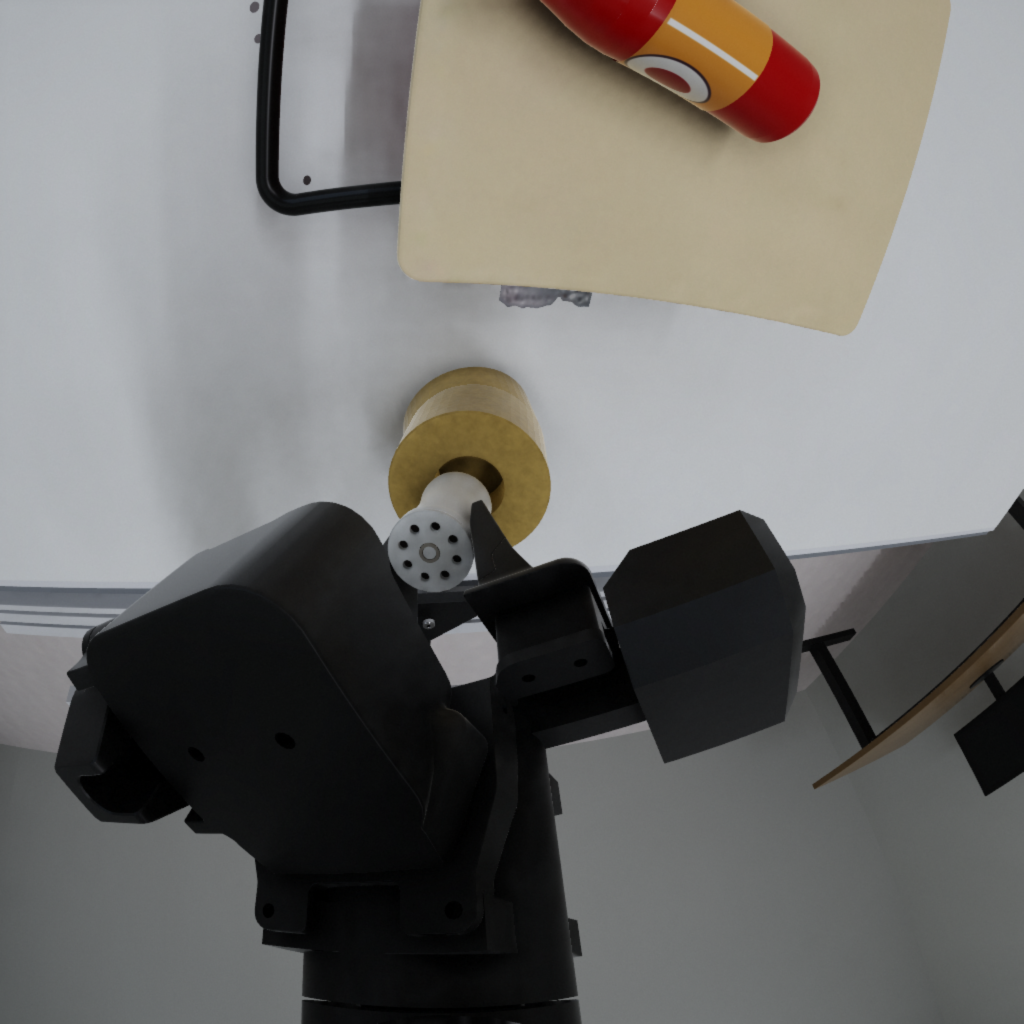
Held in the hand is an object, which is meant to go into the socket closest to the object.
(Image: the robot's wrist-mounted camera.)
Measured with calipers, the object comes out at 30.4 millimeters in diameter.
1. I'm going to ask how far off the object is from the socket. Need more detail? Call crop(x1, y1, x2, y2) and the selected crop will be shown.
crop(340, 450, 590, 700)
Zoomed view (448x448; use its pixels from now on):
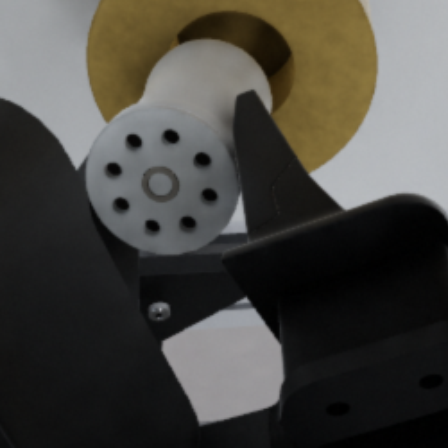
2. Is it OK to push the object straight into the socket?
Not yet. Swing the object's rear end 6 degrees right and 11 degrees away from the camera, pivoting on its leading end. Move the object 3.7 mm right and 6.6 mm toward the camera. Then slide it straight in.
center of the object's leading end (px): (209, 99)
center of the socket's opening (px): (230, 70)
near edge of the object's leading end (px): (221, 39)
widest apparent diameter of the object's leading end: 126 px
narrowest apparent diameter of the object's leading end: 118 px
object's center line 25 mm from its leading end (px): (190, 132)
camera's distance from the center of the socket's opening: 22.9 cm
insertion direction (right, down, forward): [0.00, -0.49, 0.87]
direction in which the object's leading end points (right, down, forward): [0.07, -0.30, 0.95]
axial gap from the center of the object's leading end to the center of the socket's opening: 3.7 mm
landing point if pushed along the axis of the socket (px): (211, 91)
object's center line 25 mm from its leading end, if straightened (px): (199, 154)
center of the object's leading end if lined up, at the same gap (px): (229, 77)
